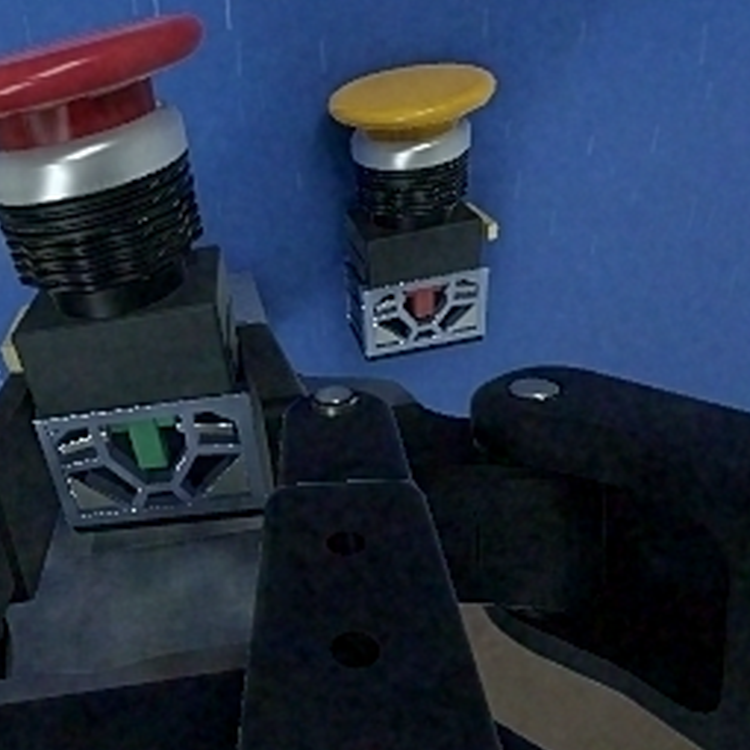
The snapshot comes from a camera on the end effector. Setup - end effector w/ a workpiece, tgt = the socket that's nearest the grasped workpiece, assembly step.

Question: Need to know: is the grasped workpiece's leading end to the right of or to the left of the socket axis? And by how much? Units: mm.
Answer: 2 mm right

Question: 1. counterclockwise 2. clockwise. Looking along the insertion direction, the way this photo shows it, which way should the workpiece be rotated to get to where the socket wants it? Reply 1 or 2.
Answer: 1

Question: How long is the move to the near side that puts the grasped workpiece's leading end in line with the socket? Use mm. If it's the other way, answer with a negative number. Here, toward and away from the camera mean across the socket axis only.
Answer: 2

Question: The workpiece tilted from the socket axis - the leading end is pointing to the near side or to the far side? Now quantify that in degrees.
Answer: 1° to the far side

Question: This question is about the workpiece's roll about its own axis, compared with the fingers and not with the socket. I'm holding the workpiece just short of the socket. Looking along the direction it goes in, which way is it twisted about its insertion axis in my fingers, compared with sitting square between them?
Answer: Clockwise

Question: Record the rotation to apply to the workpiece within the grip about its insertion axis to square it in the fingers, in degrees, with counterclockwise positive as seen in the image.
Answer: +8°

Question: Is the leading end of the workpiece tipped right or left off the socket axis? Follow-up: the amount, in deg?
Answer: 1° right
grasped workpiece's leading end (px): (176, 484)
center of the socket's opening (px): (168, 495)
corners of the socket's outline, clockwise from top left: (81, 470), (256, 439), (274, 525), (65, 559)
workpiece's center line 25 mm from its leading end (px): (145, 371)
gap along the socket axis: 1 mm
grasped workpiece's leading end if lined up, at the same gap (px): (167, 492)
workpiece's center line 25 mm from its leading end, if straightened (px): (146, 369)
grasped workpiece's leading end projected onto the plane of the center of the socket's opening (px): (177, 486)
